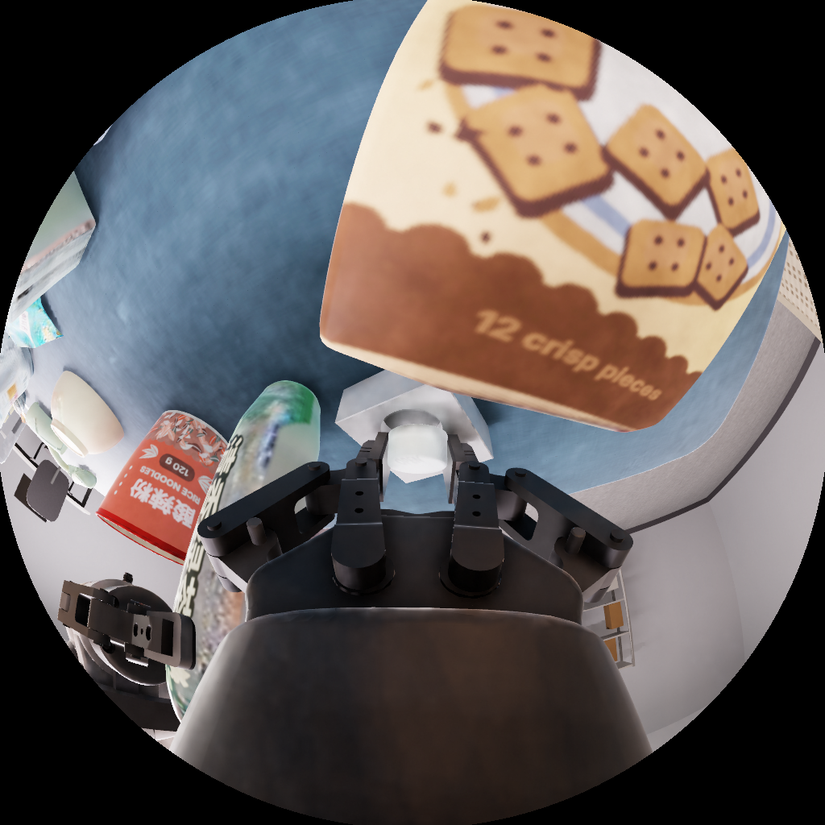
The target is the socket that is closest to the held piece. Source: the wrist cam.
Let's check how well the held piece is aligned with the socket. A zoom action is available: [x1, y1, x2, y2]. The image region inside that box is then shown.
[350, 380, 490, 520]
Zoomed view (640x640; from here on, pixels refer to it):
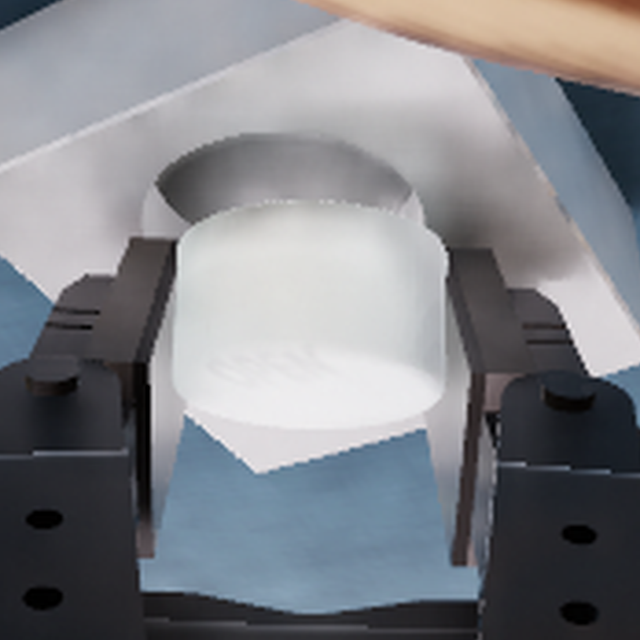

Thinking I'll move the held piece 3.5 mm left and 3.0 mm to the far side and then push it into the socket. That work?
Not yet. Swing the held piece's rear end 16° to the near side, pivoting on its leading end. Then make that move, and push it straight in.

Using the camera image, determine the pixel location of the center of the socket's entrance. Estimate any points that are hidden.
(282, 229)

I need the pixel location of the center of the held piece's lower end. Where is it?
(312, 256)

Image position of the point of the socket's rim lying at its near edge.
(283, 131)

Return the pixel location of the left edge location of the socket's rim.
(141, 226)

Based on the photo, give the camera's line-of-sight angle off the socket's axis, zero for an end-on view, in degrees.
51°

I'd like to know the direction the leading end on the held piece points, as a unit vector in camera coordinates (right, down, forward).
[0.03, -0.89, 0.45]

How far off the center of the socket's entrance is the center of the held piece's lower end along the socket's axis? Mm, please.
6.3 mm

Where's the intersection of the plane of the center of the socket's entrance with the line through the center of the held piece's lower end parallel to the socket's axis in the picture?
(312, 213)

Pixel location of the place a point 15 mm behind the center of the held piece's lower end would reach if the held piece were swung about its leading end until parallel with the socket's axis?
(310, 367)
